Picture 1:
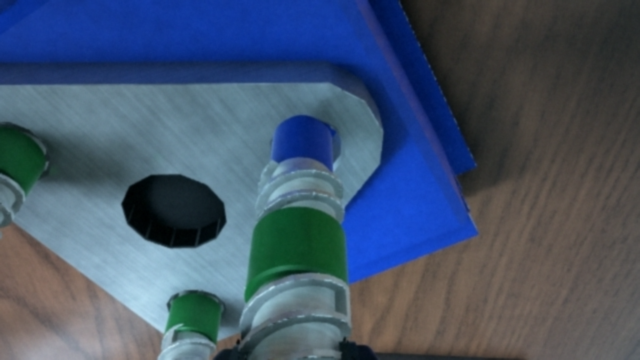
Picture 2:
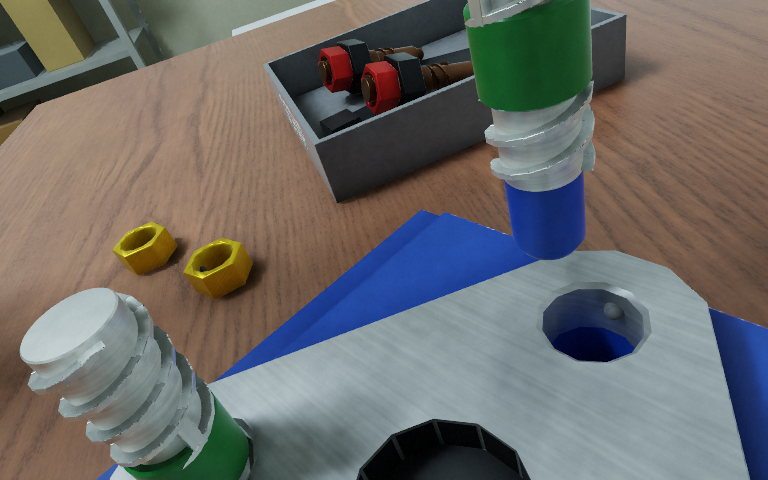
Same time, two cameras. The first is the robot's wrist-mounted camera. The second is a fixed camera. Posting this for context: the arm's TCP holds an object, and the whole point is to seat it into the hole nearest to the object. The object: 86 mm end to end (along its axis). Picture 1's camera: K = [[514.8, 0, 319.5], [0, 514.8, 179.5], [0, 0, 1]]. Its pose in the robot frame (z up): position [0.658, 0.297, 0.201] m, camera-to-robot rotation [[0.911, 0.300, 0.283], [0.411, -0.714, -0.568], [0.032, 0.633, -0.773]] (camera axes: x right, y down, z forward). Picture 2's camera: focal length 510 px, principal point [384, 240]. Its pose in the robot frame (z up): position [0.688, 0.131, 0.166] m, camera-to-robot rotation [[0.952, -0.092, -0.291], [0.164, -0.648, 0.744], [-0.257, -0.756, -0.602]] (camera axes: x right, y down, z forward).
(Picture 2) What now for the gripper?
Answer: Move the object 0.79 cm to the right and 1.21 cm nearer to the camera. Then push it straight in.
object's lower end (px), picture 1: [302, 134]
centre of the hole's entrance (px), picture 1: [307, 149]
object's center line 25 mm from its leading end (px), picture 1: [300, 196]
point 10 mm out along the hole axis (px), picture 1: [308, 169]
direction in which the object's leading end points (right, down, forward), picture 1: [-0.01, -0.65, 0.76]
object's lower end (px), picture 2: [549, 241]
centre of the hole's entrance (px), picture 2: [591, 319]
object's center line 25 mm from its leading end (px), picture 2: [539, 148]
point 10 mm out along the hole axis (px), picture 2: [590, 287]
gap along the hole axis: 1.28 cm
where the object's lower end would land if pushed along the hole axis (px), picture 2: [552, 281]
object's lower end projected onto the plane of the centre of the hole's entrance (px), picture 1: [302, 109]
